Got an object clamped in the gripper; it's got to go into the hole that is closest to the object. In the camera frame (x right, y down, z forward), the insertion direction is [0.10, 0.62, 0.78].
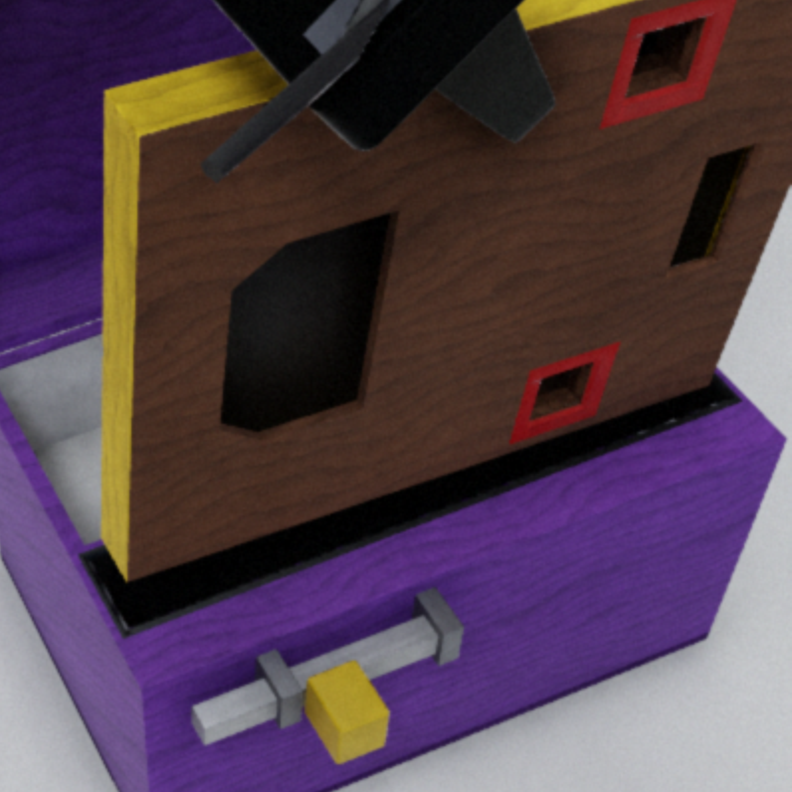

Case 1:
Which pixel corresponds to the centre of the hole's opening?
(413, 475)
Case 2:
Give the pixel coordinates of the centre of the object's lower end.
(415, 459)
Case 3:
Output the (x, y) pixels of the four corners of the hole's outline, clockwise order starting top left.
(83, 556), (674, 335), (734, 397), (124, 630)
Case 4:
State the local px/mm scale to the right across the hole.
3.9
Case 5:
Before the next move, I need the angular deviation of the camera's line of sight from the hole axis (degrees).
41
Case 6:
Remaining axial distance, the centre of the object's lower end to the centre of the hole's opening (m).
0.012 m
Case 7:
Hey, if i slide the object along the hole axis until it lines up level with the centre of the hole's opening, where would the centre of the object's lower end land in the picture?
(410, 490)
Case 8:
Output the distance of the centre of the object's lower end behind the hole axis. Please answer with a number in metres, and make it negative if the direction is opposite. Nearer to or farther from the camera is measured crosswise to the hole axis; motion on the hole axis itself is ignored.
-0.005
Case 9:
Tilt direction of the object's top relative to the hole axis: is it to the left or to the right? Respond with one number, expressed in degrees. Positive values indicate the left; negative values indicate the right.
-3
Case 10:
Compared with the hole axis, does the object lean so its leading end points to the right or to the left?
Left
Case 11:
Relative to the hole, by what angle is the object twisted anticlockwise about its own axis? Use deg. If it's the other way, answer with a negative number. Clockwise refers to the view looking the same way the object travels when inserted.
1
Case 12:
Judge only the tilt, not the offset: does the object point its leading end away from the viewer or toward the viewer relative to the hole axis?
Toward
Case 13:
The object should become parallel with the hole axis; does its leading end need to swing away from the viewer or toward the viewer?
Away
